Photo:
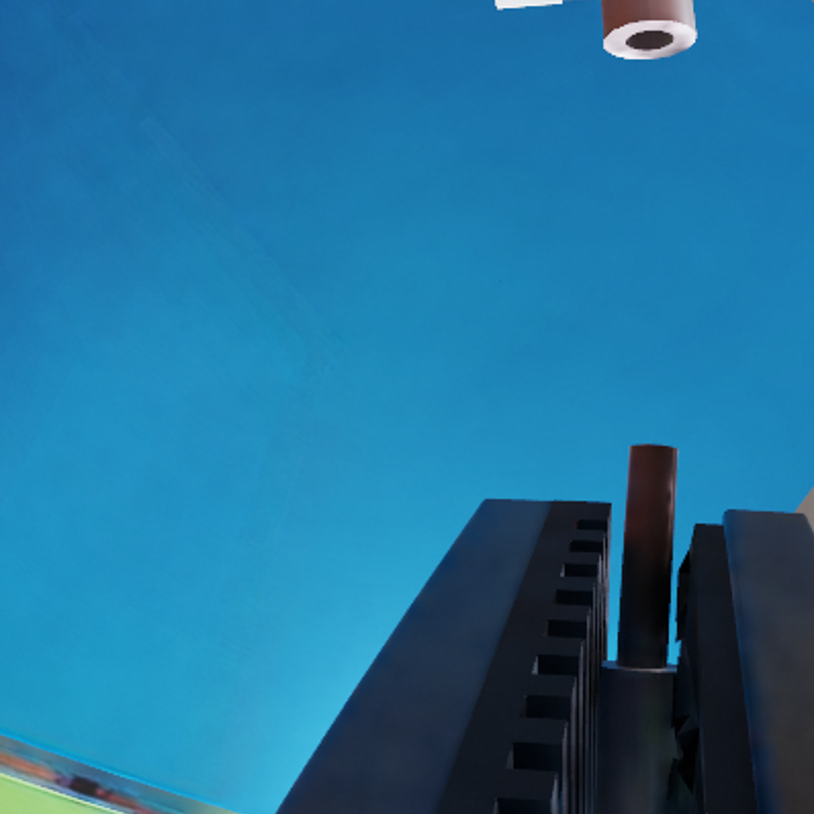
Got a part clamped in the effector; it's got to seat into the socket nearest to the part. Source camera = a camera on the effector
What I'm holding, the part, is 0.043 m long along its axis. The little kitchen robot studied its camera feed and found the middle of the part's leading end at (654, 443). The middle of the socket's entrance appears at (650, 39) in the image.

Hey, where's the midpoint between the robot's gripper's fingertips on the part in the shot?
(637, 661)
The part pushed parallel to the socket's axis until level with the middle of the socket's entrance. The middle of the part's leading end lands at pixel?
(637, 53)
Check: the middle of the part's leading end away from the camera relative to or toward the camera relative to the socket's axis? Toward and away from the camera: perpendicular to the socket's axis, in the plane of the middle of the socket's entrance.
Away
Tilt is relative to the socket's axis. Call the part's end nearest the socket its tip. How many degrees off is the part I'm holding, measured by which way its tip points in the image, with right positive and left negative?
6°
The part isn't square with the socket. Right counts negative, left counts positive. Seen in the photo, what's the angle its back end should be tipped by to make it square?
-6°
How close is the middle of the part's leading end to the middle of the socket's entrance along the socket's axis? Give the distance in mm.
28.6 mm
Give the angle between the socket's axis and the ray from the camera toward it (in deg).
62°
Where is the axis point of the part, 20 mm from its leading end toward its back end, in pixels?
(638, 742)
